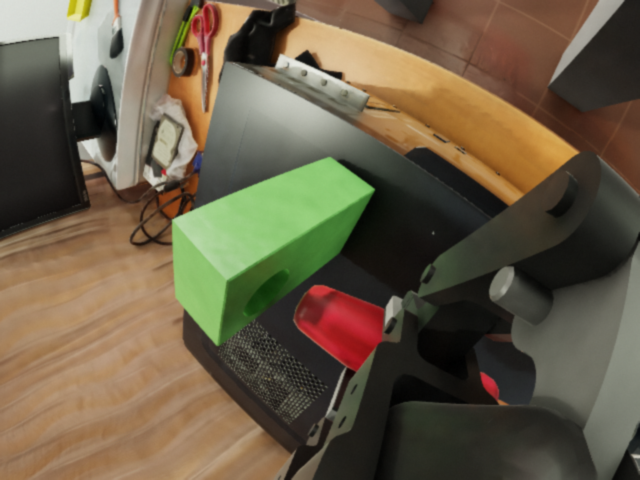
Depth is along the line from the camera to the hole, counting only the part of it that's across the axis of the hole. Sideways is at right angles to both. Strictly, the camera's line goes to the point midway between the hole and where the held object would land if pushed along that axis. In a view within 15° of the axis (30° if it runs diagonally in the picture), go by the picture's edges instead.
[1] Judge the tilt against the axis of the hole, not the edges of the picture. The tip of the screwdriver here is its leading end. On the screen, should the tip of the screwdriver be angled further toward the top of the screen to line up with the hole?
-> Yes
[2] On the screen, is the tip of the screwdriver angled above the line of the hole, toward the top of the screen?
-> No
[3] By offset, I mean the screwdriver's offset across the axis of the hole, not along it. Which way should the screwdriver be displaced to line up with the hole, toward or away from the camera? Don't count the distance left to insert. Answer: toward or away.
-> away
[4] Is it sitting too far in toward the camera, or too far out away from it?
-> Too far in toward the camera
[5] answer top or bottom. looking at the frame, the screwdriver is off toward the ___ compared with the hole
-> top
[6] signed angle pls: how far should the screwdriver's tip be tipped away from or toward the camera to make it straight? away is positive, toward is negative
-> +5.3°
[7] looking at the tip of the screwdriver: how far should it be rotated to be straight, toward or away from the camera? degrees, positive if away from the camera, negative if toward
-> +5.3°
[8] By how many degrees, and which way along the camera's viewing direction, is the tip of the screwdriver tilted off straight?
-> 5.3° toward the camera
